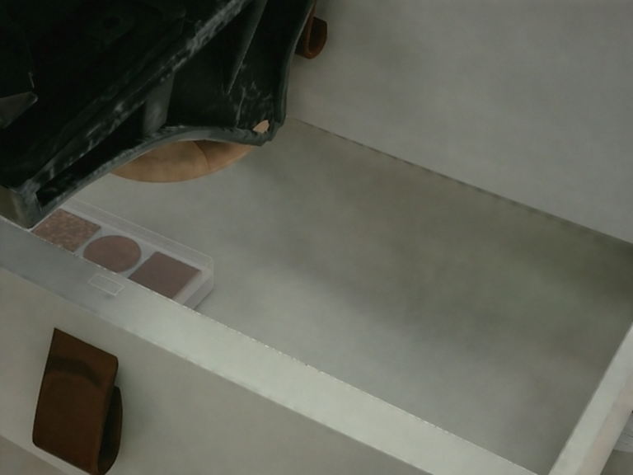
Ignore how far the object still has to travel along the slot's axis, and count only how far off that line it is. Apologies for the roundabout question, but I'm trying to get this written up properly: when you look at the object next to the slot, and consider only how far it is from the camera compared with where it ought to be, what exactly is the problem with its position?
It's too far from the camera
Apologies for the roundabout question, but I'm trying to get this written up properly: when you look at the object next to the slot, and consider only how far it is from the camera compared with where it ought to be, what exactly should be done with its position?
Move it closer to the camera
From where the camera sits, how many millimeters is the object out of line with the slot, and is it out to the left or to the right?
11 mm, to the left
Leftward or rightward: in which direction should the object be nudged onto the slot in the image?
Rightward
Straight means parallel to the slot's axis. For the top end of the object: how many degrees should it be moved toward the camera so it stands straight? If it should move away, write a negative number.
-8°
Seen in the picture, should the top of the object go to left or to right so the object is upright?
right
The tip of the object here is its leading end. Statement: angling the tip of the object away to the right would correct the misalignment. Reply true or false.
false
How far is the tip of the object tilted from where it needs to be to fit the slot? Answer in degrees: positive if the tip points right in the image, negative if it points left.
+5°
